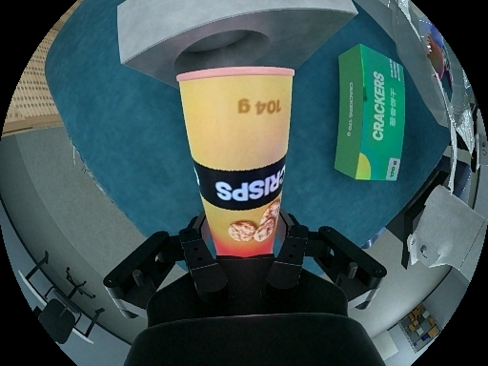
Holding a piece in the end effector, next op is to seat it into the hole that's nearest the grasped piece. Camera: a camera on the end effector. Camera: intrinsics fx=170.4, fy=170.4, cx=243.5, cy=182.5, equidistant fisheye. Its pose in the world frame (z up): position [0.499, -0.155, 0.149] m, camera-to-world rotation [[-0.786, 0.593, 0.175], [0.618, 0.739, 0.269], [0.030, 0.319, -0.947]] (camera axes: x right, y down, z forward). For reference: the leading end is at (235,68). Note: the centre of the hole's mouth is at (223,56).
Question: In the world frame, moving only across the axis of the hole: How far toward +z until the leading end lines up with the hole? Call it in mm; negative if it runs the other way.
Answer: -20.1
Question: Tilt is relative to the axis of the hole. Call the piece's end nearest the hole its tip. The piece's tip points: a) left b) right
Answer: b
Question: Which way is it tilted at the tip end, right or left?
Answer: right
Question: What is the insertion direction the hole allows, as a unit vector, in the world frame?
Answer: [-0.39, -0.92, 0.00]
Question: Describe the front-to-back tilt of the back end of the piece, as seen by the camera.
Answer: Leaning away from the camera
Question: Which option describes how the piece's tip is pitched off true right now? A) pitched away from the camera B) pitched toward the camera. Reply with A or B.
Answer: B
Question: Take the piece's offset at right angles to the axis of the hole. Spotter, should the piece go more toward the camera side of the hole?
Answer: No
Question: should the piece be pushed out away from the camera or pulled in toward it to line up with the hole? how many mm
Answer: pushed out away from the camera, 19.9 mm
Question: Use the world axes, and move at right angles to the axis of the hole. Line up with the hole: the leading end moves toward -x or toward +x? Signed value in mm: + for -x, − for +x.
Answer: -3.3
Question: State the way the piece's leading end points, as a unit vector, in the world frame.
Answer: [-0.55, -0.77, 0.32]
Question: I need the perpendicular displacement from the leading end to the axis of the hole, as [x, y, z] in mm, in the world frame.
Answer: [3.3, -1.4, -20.1]
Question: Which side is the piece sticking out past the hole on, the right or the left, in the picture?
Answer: right
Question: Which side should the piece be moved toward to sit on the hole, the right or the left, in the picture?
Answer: left
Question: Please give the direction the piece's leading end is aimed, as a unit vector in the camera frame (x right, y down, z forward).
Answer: [-0.03, -0.80, -0.60]
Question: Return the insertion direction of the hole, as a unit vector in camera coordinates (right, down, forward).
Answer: [-0.27, -0.91, -0.32]
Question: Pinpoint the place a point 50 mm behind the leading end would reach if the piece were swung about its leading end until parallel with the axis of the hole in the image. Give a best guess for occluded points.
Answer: (260,157)
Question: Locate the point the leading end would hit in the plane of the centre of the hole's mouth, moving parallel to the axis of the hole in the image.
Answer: (226,41)
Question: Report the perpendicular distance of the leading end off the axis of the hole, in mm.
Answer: 20.4 mm
